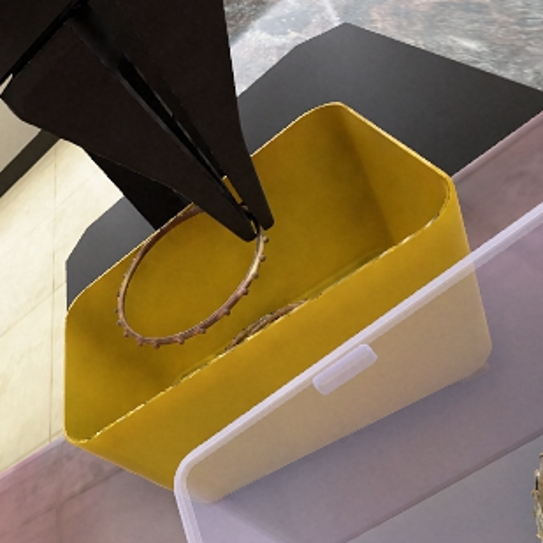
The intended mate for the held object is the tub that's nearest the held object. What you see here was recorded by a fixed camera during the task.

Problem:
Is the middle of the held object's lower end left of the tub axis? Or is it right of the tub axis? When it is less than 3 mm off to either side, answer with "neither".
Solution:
Left
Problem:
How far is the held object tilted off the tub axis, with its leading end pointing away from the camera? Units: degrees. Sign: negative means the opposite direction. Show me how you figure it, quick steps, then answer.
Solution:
Leading end at [186, 273]
10 mm back along its center line: [169, 254]
If it were straight, that would be at [168, 253]
The difference has a component of 1.4 px towards the camera
At about 1.54 px/mm, that's 1.4 / 1.54 = 0.9 mm
Its rear end leans asin(0.9 / 10) = 5° that way, so its leading end points away from the camera
So: 5
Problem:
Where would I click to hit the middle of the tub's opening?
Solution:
[201, 270]
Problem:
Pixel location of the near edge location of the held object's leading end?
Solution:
[227, 319]
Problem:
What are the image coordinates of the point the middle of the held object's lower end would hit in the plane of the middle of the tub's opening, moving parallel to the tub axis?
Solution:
[191, 278]
